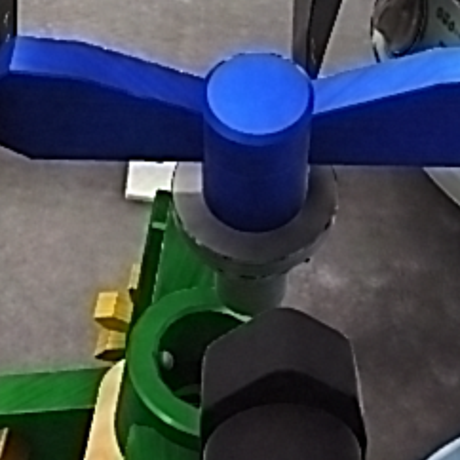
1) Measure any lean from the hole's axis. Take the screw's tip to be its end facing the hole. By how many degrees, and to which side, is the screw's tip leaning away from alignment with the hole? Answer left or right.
7 degrees, right
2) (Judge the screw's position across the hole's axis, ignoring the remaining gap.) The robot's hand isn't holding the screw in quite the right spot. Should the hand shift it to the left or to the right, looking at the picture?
It should shift it to the left.
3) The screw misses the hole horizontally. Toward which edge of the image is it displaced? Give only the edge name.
right
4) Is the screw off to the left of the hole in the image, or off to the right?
It's off to the right.
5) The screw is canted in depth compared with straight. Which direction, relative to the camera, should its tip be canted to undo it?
Toward the camera
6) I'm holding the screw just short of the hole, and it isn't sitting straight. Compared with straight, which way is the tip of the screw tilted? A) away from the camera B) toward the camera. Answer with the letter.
A
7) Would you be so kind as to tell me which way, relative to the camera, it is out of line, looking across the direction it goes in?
Away from the camera
